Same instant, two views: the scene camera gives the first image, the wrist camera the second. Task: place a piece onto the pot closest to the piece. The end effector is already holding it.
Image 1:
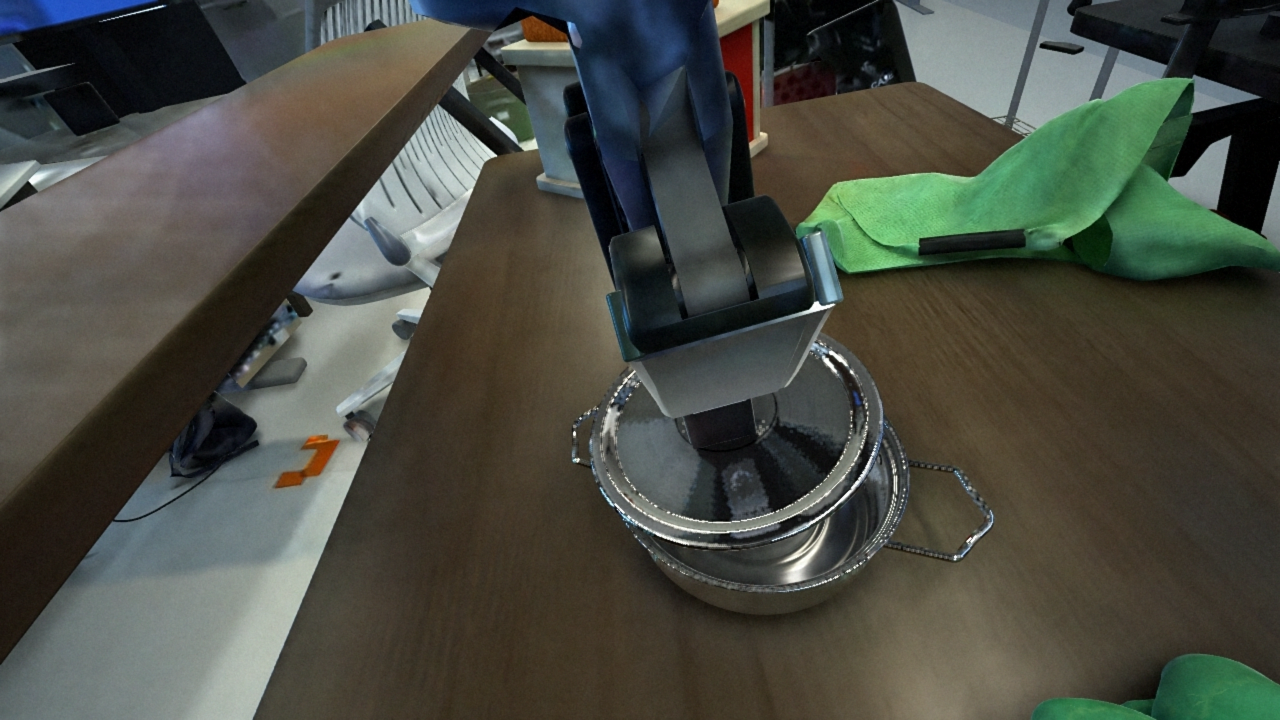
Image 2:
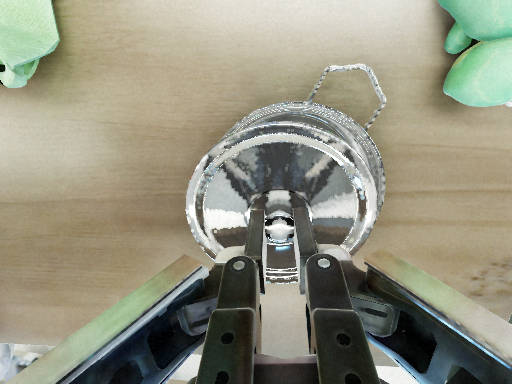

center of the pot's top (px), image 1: (751, 451)
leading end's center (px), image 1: (726, 417)
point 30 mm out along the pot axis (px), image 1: (749, 390)
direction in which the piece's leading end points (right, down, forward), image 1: [0.28, 0.71, 0.65]
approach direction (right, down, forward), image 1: [0.15, 0.75, 0.65]
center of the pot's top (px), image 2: (292, 195)
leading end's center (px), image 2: (279, 214)
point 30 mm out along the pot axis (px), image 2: (296, 220)
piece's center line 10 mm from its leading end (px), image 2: (279, 225)
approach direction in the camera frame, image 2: [0.08, -0.36, 0.93]
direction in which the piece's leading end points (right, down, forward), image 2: [0.06, -0.48, 0.87]
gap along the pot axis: 11 mm
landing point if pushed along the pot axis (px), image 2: (278, 206)
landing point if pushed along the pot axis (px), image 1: (728, 438)
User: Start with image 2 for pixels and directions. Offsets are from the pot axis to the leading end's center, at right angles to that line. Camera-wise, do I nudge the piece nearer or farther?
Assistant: nearer
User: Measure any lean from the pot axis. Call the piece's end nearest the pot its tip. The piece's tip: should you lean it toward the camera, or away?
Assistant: away
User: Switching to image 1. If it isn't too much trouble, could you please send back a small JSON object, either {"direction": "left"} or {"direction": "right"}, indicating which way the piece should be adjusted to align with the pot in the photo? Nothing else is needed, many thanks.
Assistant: {"direction": "right"}
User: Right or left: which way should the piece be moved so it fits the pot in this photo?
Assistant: right
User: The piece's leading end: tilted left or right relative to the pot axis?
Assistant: right
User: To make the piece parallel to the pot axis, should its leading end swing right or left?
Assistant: left
